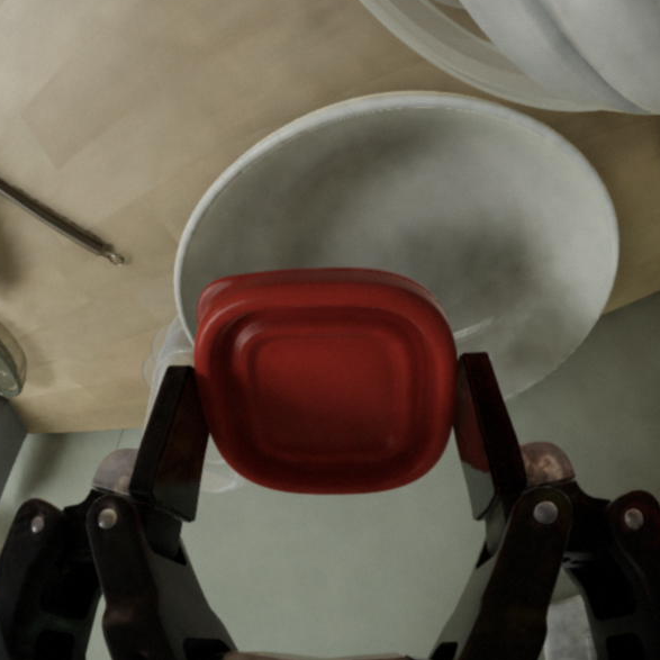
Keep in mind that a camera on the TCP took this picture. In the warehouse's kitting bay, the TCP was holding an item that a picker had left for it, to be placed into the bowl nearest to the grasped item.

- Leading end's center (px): (322, 383)
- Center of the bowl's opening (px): (407, 333)
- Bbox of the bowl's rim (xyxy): [183, 109, 612, 429]
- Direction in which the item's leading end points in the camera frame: [0.01, -0.24, 0.97]
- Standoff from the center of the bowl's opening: 19.5 mm
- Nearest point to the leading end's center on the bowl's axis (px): (415, 385)
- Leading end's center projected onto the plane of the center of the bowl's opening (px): (325, 329)
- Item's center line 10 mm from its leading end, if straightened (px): (321, 415)
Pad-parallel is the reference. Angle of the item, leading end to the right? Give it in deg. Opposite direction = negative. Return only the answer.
0
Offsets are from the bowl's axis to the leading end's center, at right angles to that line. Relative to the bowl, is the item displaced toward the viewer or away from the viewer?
Toward the viewer
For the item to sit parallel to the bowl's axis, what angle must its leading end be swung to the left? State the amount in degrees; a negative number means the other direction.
-1
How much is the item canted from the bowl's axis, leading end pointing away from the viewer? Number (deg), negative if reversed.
26
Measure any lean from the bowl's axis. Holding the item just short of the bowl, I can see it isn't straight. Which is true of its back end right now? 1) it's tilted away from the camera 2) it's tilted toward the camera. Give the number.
2
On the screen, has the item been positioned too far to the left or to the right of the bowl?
It has been positioned too far to the left.
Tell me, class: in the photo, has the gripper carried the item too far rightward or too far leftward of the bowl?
It has carried it too far leftward.
